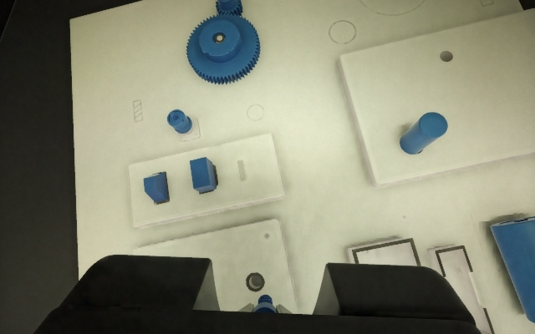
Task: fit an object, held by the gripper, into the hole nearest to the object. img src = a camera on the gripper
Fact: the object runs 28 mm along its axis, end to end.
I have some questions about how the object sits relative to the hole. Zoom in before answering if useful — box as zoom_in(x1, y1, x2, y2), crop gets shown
zoom_in(210, 234, 310, 334)
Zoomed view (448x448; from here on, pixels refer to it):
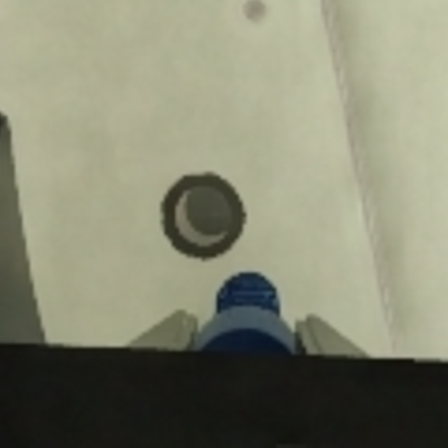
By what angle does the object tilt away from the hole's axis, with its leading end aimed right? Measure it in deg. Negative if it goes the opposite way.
-6
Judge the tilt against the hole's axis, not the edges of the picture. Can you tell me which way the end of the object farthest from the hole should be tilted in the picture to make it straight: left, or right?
Left
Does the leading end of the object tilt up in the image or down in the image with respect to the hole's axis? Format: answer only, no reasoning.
up
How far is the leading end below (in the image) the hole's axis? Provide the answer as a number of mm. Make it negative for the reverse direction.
6
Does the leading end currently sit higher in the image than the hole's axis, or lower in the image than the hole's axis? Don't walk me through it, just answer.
lower
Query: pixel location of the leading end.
(247, 303)
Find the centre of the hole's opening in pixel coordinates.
(202, 215)
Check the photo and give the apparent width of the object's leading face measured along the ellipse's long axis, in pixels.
67 px
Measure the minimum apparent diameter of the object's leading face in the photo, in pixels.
64 px
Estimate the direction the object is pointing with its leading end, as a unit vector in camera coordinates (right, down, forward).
[0.00, 0.11, 0.99]
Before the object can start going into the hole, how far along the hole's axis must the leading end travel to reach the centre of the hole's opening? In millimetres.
Can't tell exactly from nearly end-on: about 26 to 49 mm. A side view would help.
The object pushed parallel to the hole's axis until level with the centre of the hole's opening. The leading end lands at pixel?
(271, 262)
